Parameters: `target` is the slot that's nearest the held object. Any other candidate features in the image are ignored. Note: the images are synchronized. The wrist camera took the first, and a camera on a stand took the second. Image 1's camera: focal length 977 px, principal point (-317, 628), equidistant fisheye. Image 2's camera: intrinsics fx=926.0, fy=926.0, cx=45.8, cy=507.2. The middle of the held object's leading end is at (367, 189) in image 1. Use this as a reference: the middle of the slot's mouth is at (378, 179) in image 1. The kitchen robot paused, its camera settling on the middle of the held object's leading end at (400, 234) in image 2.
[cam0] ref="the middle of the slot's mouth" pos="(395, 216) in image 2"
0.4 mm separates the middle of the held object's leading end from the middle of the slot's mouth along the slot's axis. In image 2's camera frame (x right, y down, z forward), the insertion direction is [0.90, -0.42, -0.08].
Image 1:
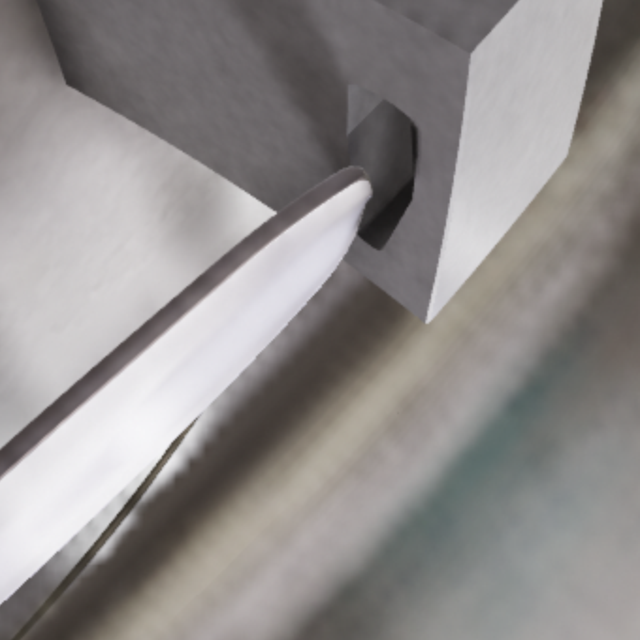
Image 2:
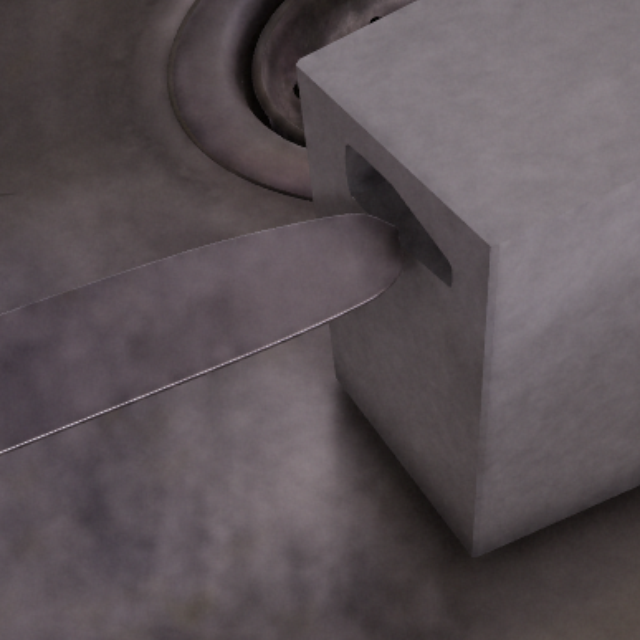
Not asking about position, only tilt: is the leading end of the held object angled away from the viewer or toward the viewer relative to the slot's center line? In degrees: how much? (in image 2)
1° toward

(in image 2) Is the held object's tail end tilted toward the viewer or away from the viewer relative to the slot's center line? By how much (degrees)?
1° away

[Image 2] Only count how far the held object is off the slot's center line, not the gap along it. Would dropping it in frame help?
No

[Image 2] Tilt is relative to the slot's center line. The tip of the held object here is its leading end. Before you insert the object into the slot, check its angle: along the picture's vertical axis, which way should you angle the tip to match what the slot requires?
Up

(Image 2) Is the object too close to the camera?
Yes.

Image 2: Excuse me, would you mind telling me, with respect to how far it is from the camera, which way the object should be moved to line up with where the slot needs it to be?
Farther from the camera
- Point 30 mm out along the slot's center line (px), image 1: (157, 405)
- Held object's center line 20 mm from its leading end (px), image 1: (236, 328)
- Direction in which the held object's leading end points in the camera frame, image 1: [0.72, -0.67, -0.16]
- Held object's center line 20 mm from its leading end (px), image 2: (204, 311)
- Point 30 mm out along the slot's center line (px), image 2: (114, 351)
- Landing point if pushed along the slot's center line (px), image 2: (404, 232)
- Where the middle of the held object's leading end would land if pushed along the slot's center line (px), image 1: (370, 186)

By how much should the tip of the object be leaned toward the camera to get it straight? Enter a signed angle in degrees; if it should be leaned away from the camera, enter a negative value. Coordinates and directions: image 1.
5°
